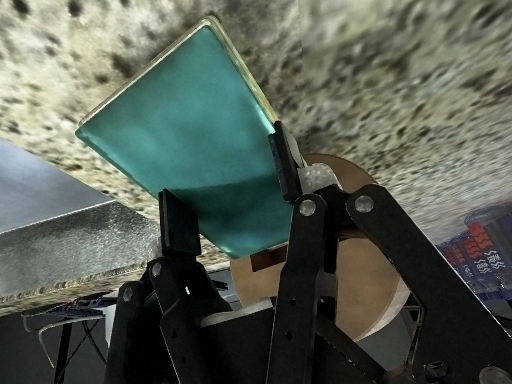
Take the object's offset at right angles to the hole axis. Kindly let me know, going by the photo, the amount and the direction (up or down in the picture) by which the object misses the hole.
Up, 2.6 mm

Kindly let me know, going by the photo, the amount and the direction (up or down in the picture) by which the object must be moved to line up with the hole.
Down, 2.6 mm

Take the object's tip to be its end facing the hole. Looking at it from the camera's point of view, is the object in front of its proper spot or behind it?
behind

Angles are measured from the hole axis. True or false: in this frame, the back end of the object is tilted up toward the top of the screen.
True

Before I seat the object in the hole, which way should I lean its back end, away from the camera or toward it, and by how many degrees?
Toward the camera, by 2 degrees.

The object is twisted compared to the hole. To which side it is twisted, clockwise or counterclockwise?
Counterclockwise
